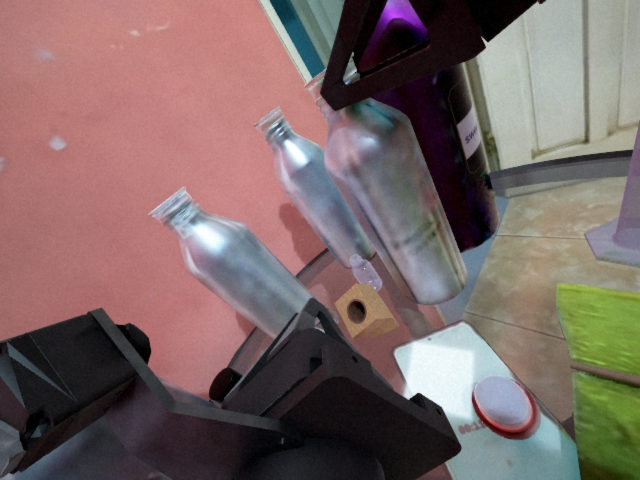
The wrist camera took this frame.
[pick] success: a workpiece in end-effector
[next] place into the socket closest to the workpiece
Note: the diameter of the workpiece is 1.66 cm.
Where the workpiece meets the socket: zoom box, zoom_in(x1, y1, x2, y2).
zoom_in(300, 280, 400, 380)
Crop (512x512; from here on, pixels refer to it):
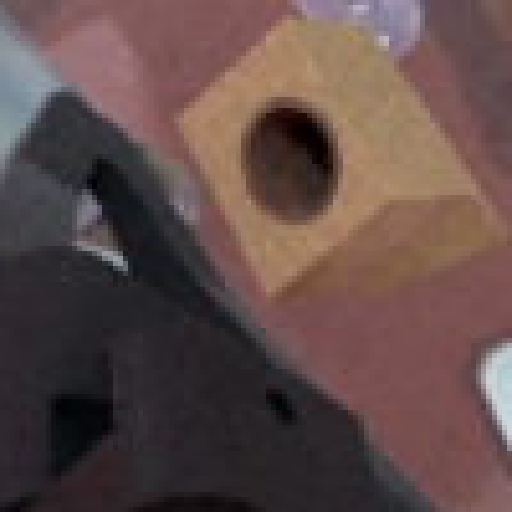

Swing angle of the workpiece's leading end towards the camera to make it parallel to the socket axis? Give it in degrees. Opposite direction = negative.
5

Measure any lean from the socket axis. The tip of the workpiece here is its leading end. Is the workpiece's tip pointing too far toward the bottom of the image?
Yes

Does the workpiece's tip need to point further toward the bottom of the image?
No
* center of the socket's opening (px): (288, 159)
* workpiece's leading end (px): (157, 209)
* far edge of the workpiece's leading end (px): (117, 209)
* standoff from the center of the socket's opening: 35.4 mm
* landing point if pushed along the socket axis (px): (285, 199)
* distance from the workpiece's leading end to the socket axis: 7.1 mm
